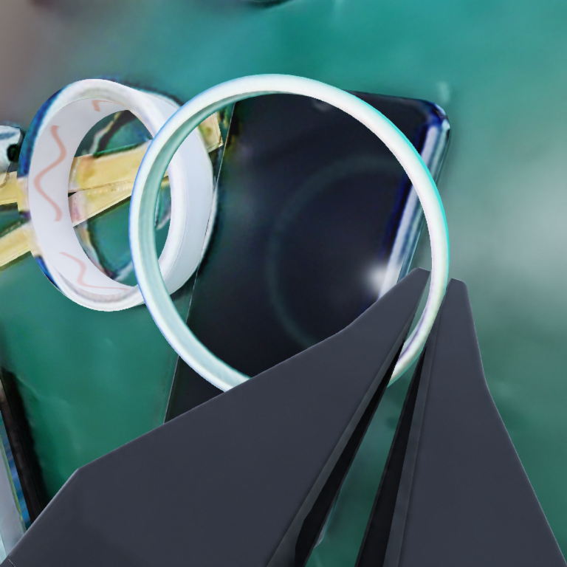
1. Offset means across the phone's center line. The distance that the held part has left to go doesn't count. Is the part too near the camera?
Yes

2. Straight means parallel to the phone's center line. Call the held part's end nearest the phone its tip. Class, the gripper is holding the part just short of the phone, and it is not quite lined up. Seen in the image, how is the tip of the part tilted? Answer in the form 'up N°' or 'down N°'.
up 14°

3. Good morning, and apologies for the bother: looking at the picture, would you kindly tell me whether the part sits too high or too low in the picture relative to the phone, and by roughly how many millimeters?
Too high, by 18.0 mm

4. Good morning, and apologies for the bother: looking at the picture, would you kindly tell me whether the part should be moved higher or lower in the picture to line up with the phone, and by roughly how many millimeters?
Lower, by 18.0 mm

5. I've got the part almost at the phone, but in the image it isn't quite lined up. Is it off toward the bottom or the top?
top
